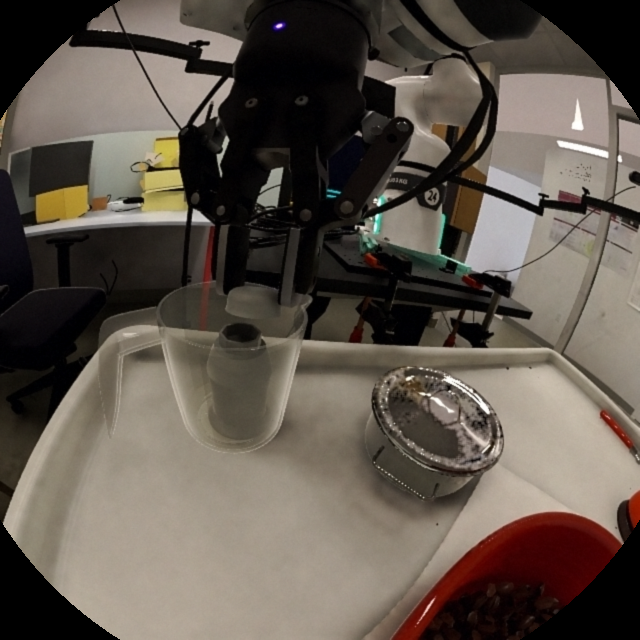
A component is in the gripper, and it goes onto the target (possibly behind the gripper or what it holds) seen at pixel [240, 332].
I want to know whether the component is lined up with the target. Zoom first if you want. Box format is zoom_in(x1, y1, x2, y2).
zoom_in(200, 260, 300, 360)
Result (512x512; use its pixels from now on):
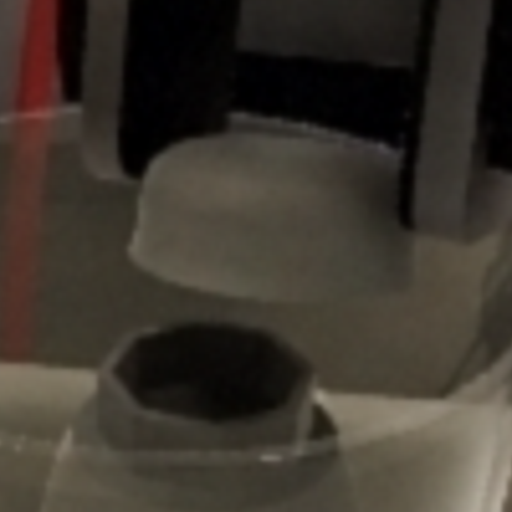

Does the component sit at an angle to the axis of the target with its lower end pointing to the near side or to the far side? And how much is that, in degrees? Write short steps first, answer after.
If it were straight, the component would be seen about 64° from end-on
It's seen about 75° from end-on
Its top leans 75 - 64 = 11° to the far side, so its lower end points to the near side
Answer: near side, 11 degrees
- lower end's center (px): (275, 259)
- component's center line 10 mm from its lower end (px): (284, 161)
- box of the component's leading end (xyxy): [129, 223, 420, 302]
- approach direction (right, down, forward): [-0.18, 0.88, 0.43]
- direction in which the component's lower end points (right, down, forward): [-0.15, 0.95, 0.26]
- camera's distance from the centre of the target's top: 14.4 cm
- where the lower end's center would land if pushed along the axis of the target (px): (266, 383)
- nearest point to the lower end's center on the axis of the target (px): (214, 246)
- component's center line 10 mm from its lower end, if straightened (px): (283, 167)
